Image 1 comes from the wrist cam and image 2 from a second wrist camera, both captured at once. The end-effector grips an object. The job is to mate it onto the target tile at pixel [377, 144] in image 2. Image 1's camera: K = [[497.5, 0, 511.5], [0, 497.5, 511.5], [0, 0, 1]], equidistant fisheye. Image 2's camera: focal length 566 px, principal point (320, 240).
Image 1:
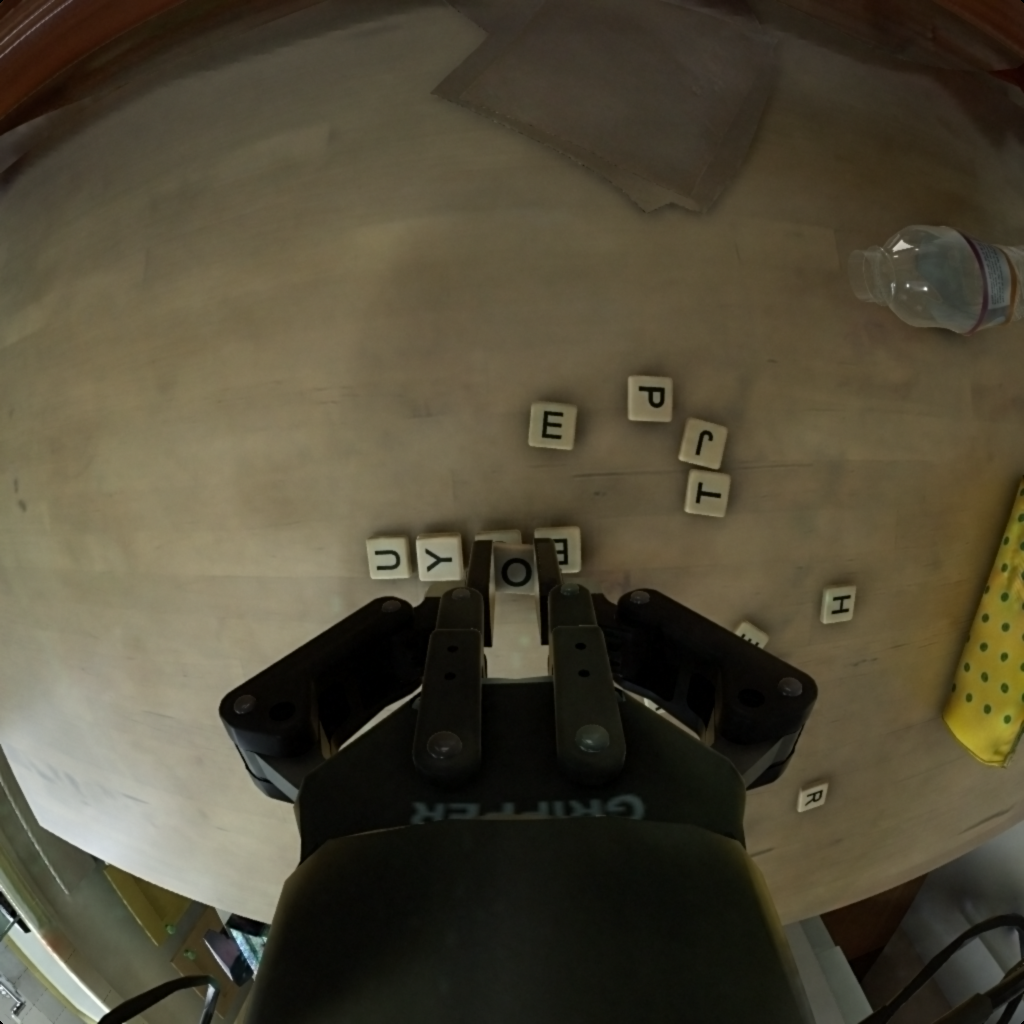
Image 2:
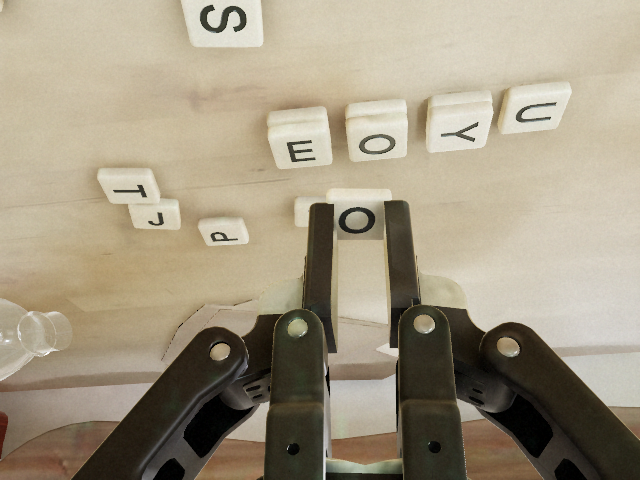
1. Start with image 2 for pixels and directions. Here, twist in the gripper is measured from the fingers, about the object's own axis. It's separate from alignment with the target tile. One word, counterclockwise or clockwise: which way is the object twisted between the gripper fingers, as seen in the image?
clockwise
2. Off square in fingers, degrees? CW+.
+6°
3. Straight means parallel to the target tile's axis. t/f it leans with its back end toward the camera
true
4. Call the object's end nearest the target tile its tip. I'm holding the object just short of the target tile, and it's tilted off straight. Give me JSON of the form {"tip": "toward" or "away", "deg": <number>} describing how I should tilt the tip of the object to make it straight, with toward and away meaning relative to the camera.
{"tip": "toward", "deg": 14}
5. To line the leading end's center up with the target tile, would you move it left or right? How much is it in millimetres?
right, 8.3 mm
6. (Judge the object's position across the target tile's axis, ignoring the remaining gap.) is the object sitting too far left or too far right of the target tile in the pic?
too far left
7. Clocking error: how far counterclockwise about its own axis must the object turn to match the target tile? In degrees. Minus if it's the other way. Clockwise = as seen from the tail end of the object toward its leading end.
8
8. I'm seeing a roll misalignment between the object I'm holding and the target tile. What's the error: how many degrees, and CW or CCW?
8° CW
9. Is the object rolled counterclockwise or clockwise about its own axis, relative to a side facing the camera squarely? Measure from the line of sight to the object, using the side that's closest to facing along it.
clockwise
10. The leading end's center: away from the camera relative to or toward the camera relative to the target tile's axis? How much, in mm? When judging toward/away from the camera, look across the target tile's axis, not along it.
away, 0.5 mm
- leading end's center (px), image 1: (516, 566)
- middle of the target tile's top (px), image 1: (498, 554)
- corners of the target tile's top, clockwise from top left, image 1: (474, 533), (520, 530), (522, 575), (477, 577)
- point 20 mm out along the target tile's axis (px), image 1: (494, 566)
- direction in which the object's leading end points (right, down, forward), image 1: [0.03, -0.37, 0.93]
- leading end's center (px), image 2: (356, 210)
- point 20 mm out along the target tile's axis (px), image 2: (383, 197)
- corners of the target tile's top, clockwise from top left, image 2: (345, 128), (408, 122), (407, 158), (350, 163)
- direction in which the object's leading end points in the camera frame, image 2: [-0.01, -0.76, 0.64]
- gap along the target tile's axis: 23.2 mm
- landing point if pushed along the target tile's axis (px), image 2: (352, 147)
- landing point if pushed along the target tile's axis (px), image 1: (518, 552)
